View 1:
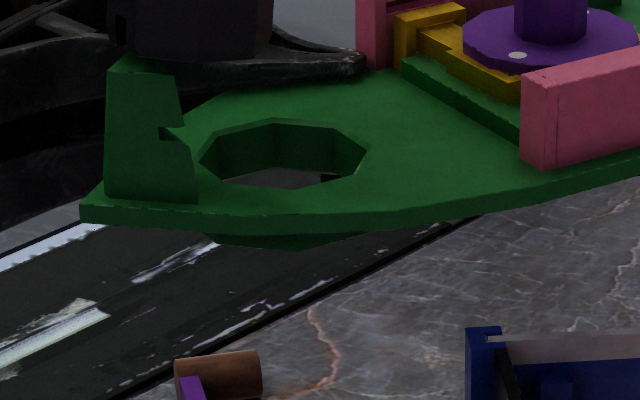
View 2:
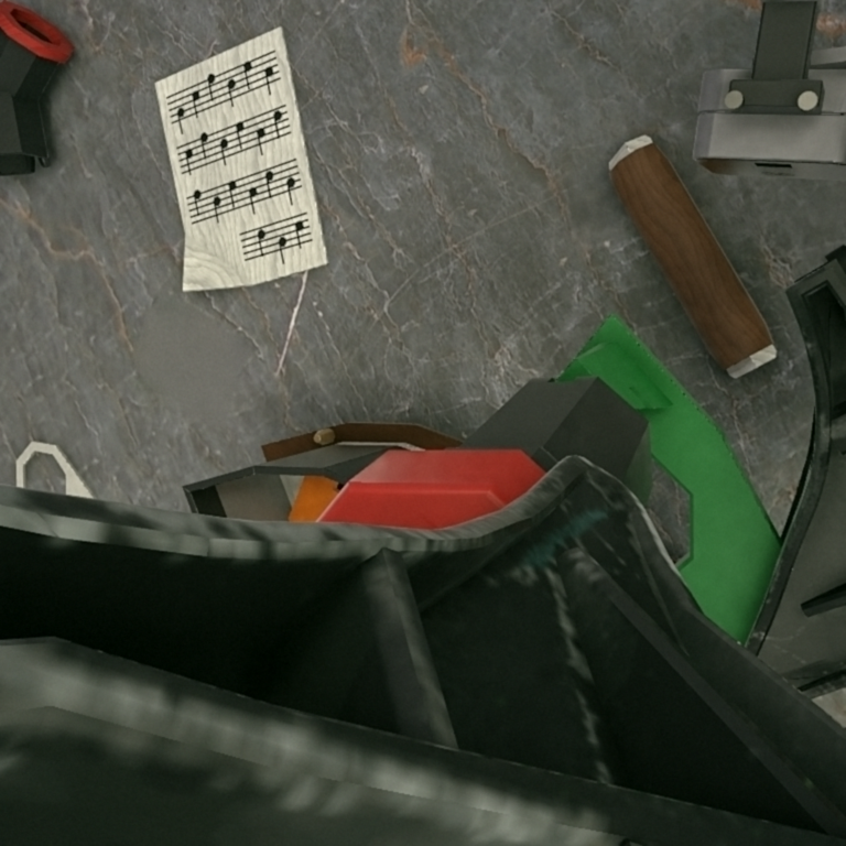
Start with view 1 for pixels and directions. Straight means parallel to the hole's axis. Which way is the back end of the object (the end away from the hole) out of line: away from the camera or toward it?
Away from the camera
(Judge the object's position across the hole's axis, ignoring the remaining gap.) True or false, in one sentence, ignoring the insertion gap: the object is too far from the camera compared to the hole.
False, it is not too far from the camera.
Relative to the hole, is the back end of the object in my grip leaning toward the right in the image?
Yes
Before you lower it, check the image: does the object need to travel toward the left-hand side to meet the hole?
No
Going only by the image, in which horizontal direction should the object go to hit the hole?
Rightward
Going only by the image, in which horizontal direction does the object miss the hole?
Leftward
